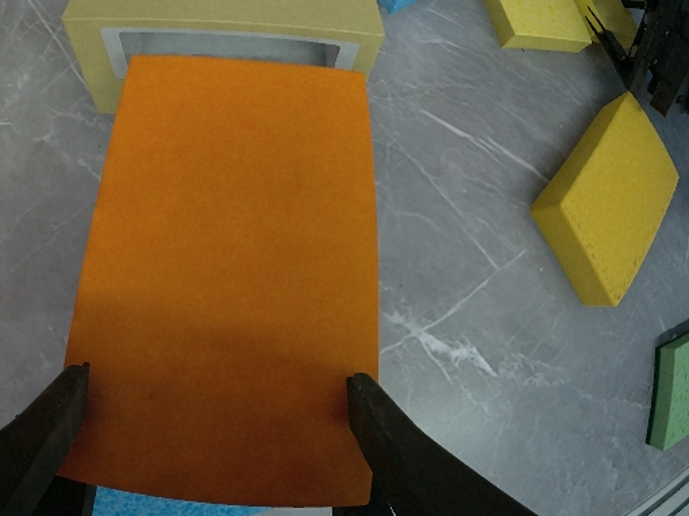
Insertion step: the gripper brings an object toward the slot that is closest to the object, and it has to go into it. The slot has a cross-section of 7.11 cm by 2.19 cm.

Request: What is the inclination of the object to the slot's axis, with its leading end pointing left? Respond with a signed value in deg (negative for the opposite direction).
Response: -0.7
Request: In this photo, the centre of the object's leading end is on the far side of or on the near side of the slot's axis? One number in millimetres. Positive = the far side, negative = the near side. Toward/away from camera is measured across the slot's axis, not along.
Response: -2
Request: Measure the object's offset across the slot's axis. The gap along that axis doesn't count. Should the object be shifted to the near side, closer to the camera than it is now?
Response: No
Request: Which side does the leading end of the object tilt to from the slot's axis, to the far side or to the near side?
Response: near side
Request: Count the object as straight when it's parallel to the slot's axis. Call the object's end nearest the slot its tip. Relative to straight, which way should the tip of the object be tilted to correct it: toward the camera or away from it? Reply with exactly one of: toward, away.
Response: away
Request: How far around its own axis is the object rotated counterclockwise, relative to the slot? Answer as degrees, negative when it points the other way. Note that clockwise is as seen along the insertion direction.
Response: -0.6
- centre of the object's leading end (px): [247, 78]
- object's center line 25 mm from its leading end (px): [241, 148]
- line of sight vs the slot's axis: 46.9°
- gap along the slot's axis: 10 mm
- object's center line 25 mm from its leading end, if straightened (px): [242, 147]
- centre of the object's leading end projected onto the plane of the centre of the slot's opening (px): [248, 55]
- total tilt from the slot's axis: 1.7°
